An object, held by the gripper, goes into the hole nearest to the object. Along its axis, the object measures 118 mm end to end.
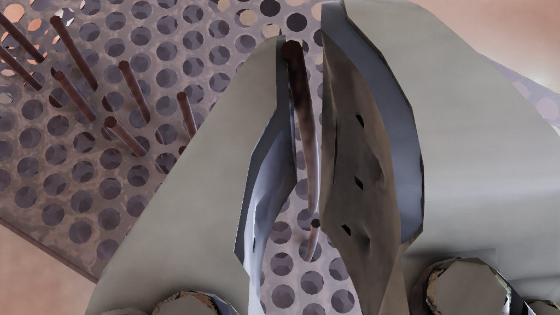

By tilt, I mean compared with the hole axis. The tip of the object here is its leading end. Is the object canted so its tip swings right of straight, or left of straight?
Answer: Right
